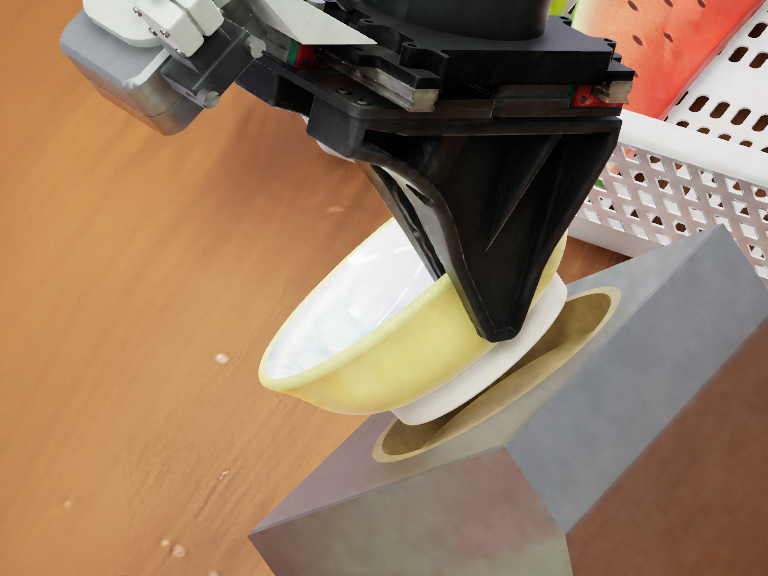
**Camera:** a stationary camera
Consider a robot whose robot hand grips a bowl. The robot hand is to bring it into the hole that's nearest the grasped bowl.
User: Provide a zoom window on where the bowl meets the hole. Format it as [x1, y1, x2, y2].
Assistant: [330, 130, 730, 530]
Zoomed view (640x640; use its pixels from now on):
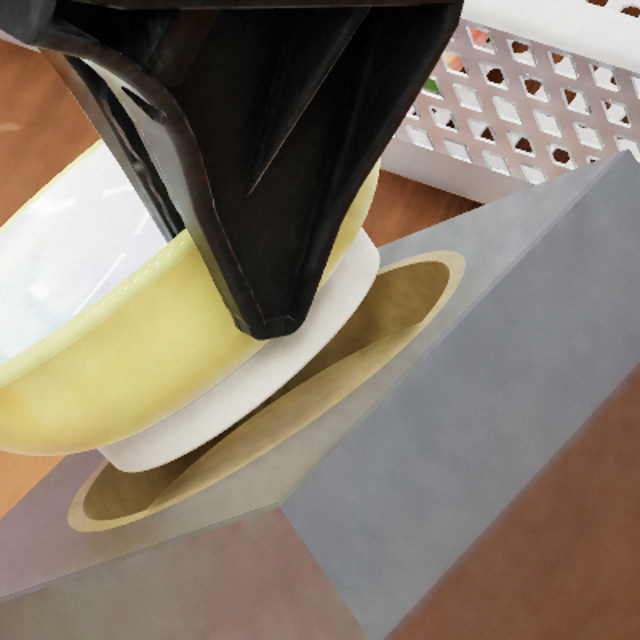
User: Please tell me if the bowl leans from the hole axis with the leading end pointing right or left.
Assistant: right
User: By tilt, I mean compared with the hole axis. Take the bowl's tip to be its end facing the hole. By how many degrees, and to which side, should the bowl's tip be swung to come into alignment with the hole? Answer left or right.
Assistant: 6 degrees, left
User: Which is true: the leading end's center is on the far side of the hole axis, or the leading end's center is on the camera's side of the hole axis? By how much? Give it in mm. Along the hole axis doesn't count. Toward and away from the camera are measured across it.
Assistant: 4.3 mm to the camera's side
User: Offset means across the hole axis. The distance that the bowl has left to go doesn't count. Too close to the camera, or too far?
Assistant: Too close.
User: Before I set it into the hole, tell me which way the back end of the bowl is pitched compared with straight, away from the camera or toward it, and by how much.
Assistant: Toward the camera by 3°
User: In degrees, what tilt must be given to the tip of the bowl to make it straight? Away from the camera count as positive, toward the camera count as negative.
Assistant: -3°
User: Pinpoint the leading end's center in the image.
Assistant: [247, 359]
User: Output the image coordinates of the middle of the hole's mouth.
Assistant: [264, 389]
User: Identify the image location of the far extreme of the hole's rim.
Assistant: [239, 352]
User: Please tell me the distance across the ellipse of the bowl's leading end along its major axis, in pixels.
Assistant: 339
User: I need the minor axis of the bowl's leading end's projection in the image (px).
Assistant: 85
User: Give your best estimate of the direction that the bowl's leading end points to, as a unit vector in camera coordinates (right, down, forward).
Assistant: [0.63, 0.75, 0.21]
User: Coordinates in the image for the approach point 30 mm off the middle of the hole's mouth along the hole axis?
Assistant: [182, 268]
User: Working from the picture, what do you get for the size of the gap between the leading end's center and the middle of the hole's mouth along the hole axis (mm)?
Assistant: 8.0
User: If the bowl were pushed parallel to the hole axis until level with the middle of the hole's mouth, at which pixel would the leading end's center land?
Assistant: [269, 391]
